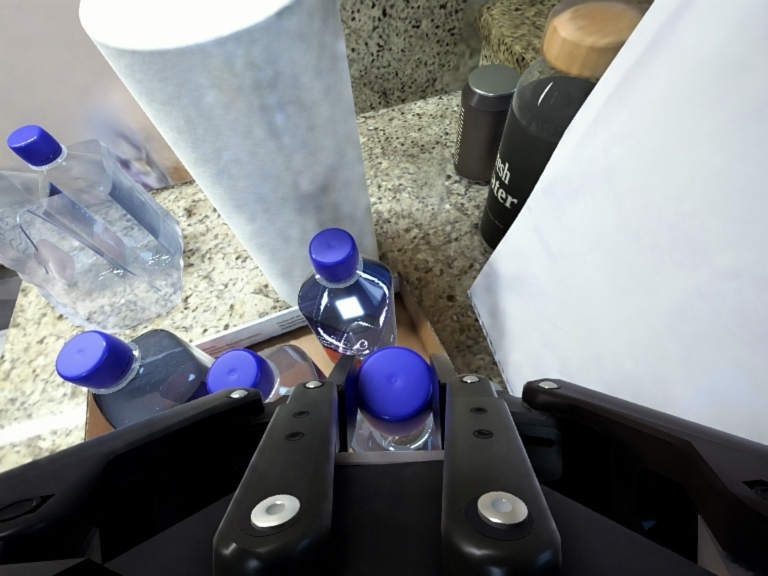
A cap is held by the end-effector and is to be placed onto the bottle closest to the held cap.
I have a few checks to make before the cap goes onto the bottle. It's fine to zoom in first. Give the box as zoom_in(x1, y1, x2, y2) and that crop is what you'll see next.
zoom_in(330, 350, 450, 470)
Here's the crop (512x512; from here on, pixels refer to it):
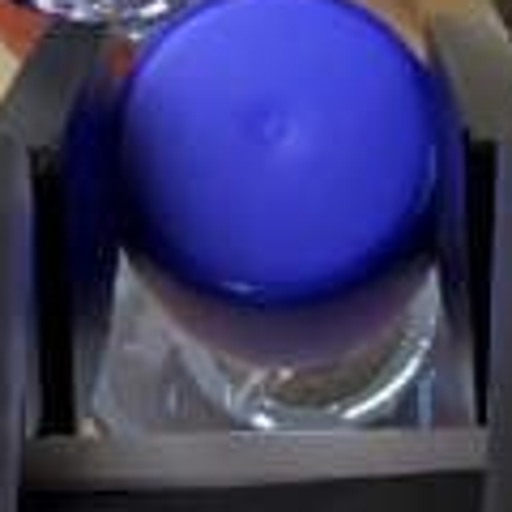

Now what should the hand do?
Tilt the cap's tail end 7.1 degrees toward the bottom of the picture, pivoting on its leading end. Then guide it straight on.
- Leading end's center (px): [283, 213]
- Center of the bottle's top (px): [296, 266]
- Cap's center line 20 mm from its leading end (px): [275, 137]
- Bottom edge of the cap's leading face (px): [285, 375]
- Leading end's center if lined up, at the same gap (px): [284, 213]
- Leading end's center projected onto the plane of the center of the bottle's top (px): [296, 266]
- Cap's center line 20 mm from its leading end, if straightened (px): [272, 166]
